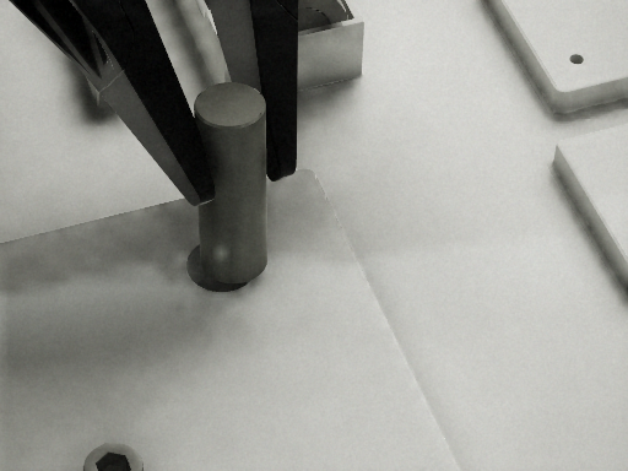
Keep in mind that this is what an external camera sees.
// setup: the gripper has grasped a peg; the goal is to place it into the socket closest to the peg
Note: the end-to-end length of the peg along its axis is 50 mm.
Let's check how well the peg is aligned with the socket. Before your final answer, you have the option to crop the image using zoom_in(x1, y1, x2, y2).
zoom_in(80, 80, 350, 350)
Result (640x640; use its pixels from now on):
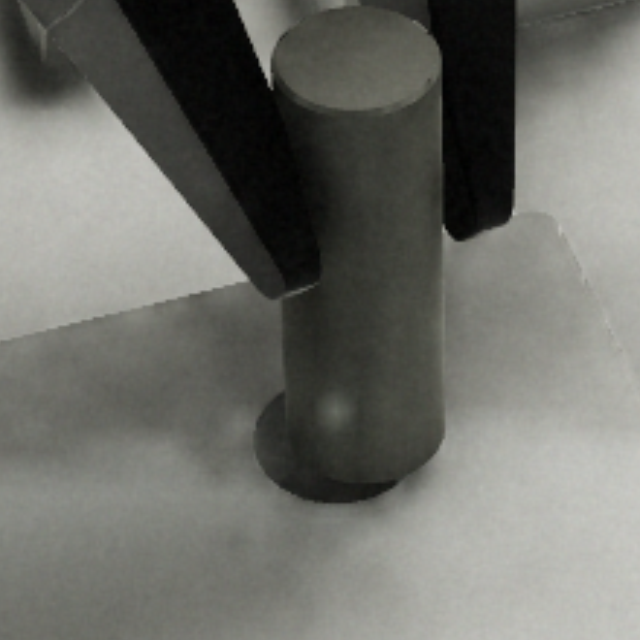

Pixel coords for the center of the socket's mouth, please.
(337, 438)

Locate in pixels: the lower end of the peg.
(365, 430)

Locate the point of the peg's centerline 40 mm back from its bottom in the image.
(357, 133)

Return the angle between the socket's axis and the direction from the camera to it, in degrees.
40.6°

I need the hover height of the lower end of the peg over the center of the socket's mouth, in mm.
1.3 mm

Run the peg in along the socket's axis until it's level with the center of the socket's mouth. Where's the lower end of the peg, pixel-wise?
(365, 439)

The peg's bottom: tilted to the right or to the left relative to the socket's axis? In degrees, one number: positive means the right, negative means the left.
0.8

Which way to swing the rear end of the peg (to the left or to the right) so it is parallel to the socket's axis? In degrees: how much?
right, 0.8°

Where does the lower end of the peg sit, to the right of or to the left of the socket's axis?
right

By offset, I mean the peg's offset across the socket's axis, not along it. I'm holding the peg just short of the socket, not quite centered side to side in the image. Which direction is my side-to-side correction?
Leftward.

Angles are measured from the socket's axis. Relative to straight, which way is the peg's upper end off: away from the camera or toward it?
Its upper end is off away from the camera.

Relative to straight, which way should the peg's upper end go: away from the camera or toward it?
Its upper end should go toward the camera.

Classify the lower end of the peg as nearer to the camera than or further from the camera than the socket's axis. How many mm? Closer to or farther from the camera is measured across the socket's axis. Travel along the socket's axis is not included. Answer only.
nearer, 0.1 mm
